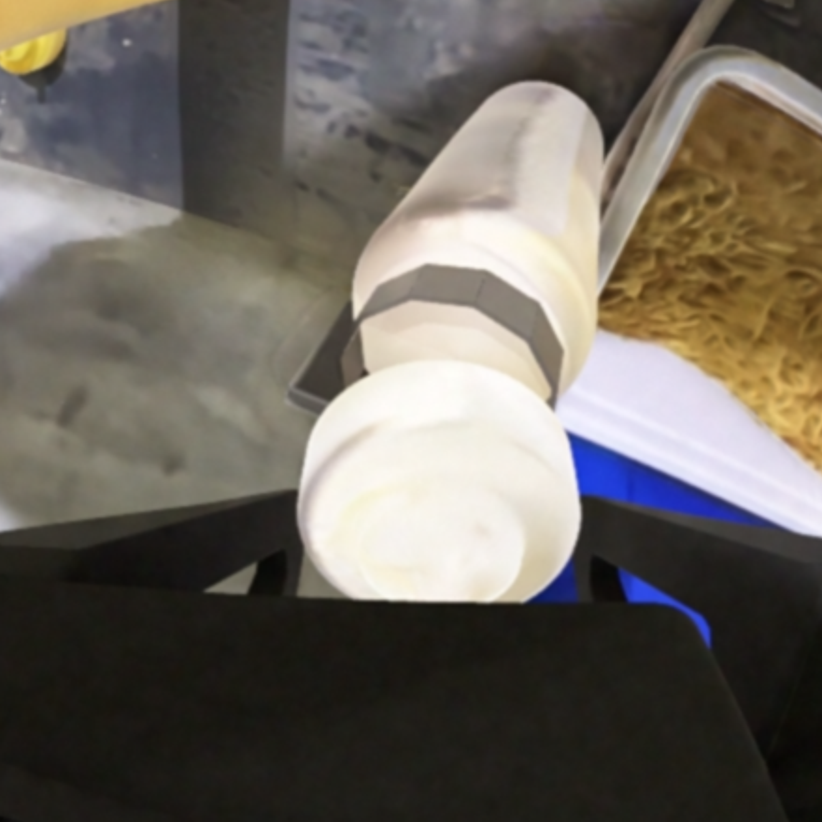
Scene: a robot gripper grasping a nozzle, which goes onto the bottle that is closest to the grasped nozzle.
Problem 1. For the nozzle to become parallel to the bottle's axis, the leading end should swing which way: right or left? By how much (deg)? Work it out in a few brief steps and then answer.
Leading end at [440, 475]
20 mm back along its center line: [439, 553]
If it were straight, that would be at [413, 555]
The difference has a component of 24.4 px right
At about 5.54 px/mm, that's 24.4 / 5.54 = 4.4 mm
Its rear end leans asin(4.4 / 20) = 13° that way, so its leading end points left
Answer: 13° right

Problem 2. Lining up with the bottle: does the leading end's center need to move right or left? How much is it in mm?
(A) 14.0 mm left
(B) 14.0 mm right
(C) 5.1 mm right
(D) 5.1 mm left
D

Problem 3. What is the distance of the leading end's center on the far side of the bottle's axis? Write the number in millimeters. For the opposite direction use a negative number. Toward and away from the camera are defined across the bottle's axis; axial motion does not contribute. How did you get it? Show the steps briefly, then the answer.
Leading end at [440, 475], bottle at [442, 394]
Gap along the axis ≈ 19.2 mm
Pushed straight on, it lands at [460, 414]
Its miss has a component of 12.1 px away from the camera
Scale that way ≈ 3.33 px/mm
Offset = 12.1 / 3.33 = 3.6 mm
Answer: 3.6

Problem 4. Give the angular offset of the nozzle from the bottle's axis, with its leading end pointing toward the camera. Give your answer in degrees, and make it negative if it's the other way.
-7
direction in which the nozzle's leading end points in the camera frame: [0.05, -0.73, 0.68]
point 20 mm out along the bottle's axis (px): [418, 458]
